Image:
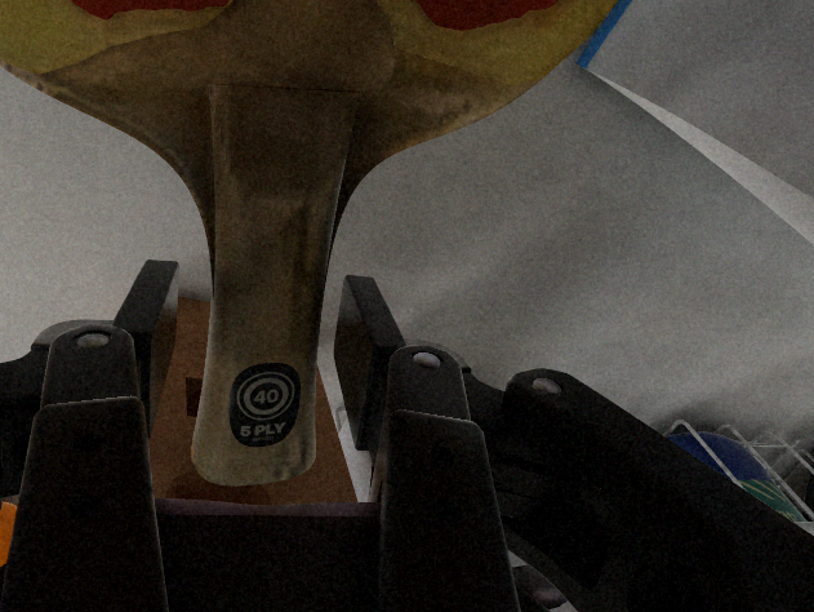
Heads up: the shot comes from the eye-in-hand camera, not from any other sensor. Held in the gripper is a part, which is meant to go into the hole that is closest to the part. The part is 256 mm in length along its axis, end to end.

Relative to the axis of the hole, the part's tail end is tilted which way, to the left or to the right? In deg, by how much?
15° left

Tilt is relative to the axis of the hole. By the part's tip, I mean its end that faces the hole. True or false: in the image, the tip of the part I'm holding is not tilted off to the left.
True

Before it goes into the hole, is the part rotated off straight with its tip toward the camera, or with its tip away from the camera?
It's rotated with its tip away from the camera.

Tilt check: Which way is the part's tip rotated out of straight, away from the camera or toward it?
The tip is rotated 5° away from the camera.

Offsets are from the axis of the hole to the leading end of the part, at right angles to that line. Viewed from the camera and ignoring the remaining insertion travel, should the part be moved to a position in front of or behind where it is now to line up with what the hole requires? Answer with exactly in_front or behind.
behind

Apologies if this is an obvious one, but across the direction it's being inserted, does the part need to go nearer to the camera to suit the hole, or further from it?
further
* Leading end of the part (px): (253, 449)
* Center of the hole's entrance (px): (220, 509)
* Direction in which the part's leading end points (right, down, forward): [-0.15, 0.87, 0.48]
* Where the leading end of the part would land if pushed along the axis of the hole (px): (215, 524)
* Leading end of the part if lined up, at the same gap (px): (259, 436)
